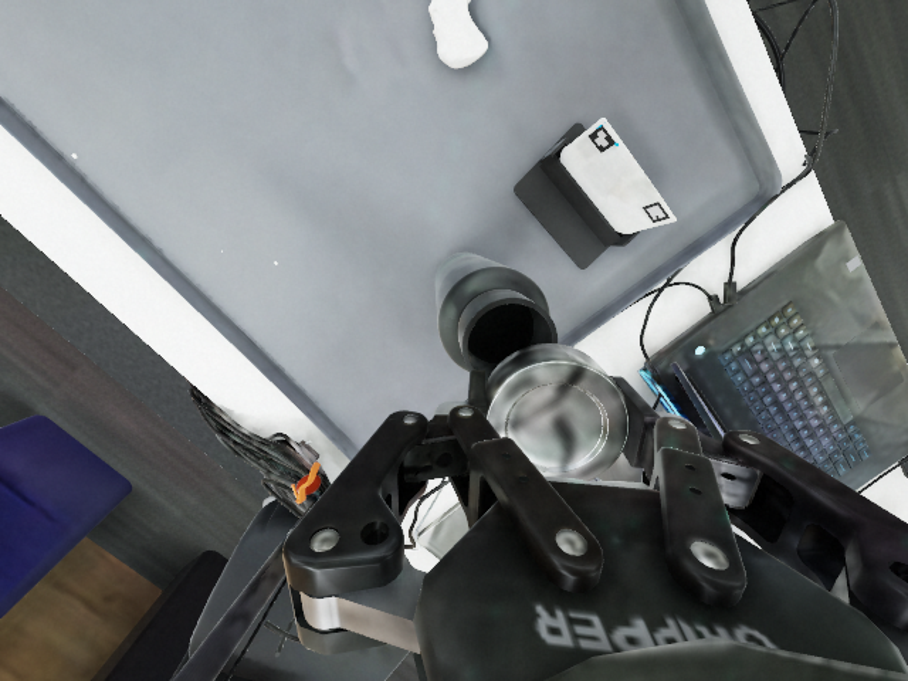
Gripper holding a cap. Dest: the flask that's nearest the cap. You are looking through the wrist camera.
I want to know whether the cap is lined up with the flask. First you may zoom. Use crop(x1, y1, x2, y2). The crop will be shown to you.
crop(370, 270, 630, 530)
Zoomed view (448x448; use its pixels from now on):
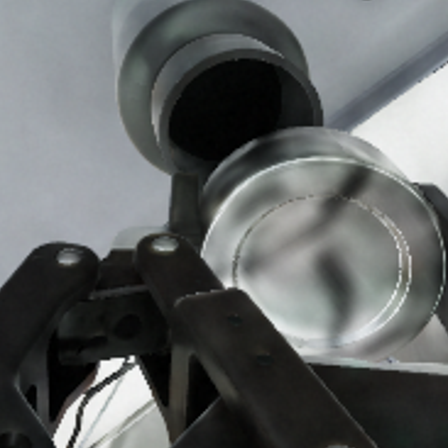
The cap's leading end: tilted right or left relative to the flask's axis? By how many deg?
Right, 8°
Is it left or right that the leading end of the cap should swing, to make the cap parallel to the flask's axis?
Left
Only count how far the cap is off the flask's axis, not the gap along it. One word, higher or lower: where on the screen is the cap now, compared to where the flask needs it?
lower
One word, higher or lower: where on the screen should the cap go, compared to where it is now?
higher
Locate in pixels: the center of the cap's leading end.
[302, 229]
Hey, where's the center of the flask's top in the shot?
[241, 131]
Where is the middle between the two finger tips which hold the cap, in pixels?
[295, 202]
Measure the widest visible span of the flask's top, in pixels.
170 px
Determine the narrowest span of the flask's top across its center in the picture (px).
155 px
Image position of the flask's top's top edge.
[245, 47]
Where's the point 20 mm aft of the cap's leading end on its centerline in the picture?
[317, 269]
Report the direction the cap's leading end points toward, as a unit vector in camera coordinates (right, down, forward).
[0.08, -0.29, 0.96]
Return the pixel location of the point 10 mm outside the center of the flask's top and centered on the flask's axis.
[249, 142]
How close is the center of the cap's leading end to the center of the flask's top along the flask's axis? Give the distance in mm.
26 mm
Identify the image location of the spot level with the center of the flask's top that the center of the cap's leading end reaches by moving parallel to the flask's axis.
[275, 190]
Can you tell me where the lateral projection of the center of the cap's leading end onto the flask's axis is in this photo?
[264, 161]
